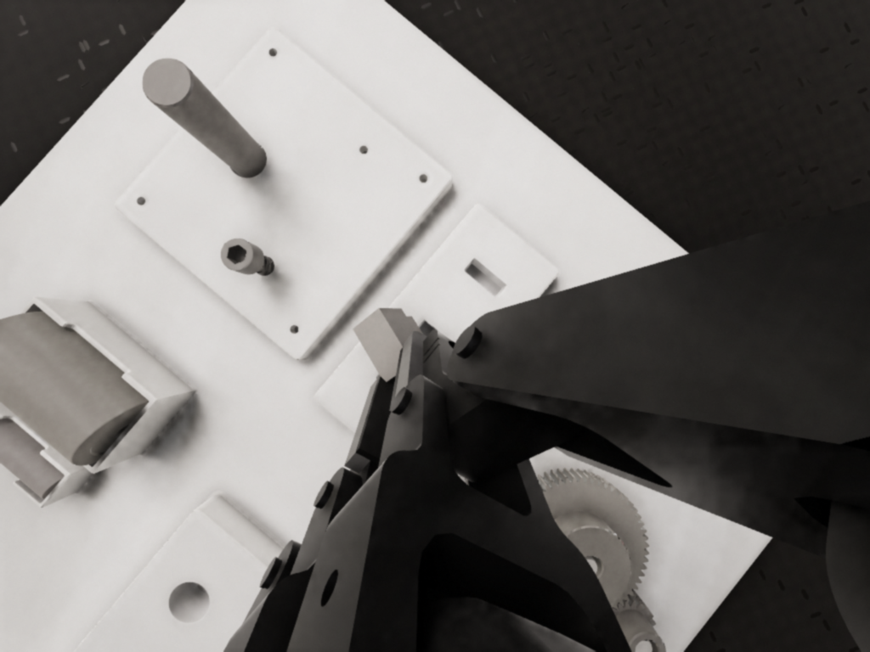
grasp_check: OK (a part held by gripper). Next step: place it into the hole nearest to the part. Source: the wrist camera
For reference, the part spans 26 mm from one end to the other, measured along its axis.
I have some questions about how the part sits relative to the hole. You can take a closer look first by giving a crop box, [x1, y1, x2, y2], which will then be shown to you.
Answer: [350, 250, 480, 380]
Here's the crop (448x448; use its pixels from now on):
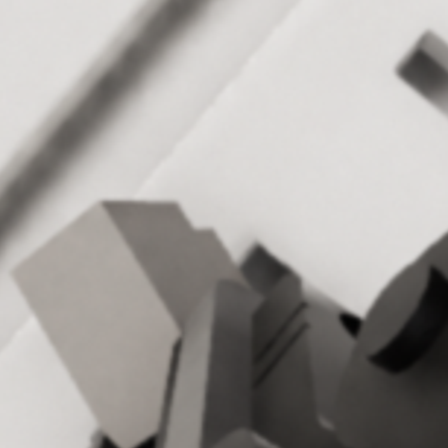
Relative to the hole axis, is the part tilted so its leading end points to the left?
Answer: no
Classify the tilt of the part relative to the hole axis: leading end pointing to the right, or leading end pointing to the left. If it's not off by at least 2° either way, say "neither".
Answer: right
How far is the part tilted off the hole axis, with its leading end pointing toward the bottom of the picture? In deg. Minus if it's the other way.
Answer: -4
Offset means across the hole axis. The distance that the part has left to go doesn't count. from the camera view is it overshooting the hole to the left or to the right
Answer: to the left
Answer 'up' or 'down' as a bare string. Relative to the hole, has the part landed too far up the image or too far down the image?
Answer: up
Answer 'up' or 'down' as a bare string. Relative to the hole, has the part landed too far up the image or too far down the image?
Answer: up
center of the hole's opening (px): (286, 313)
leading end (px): (223, 305)
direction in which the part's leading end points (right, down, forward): [0.35, -0.05, 0.94]
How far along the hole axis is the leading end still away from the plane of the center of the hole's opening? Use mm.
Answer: Unclear from nearly end-on: probably 10 to 24 mm. A side view would settle it.
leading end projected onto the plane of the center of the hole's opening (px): (229, 303)
